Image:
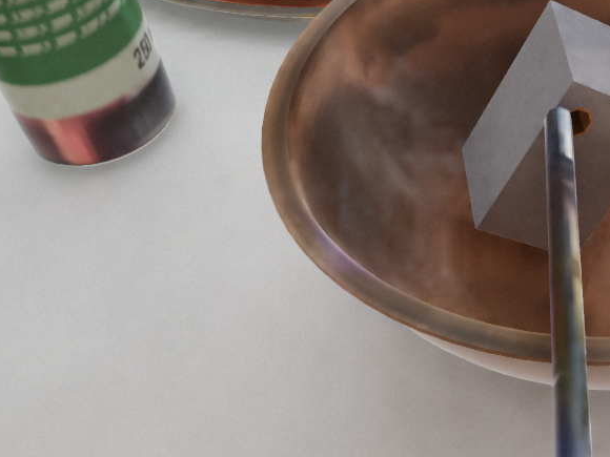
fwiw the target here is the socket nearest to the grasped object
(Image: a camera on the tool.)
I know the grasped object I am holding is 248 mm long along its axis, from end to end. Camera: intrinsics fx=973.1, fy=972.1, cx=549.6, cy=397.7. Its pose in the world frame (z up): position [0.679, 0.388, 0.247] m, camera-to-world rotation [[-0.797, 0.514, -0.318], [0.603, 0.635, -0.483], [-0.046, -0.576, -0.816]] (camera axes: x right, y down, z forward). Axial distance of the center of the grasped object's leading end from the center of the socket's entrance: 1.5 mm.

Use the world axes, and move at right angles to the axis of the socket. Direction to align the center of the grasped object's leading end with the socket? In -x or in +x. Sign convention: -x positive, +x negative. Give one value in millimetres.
4.7
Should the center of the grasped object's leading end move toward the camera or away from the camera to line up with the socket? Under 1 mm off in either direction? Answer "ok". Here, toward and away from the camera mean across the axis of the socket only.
Away
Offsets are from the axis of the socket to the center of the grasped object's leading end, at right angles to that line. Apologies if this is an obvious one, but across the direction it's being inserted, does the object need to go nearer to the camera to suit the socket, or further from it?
further
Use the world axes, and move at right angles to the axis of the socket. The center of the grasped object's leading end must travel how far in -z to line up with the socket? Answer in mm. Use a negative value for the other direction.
3.6
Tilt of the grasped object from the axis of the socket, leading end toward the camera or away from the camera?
Away
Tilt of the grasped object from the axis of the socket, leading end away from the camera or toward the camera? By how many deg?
Away, 14°
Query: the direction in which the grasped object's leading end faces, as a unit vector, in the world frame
[-0.57, -0.79, -0.22]
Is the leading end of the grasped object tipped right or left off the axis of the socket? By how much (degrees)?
Right, 5°
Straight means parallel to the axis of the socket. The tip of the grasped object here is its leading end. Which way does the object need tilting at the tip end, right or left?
Left
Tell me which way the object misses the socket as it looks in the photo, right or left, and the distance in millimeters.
Left, 4.6 millimeters
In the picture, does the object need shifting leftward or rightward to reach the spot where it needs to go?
It needs shifting rightward.
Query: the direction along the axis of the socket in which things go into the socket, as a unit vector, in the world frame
[-0.47, -0.89, 0.00]
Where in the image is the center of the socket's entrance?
(575, 122)
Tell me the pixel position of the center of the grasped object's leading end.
(558, 118)
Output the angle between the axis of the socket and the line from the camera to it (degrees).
40°
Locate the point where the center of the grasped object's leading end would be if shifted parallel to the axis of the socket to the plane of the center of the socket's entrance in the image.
(557, 115)
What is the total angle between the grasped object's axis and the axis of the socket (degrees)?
15°
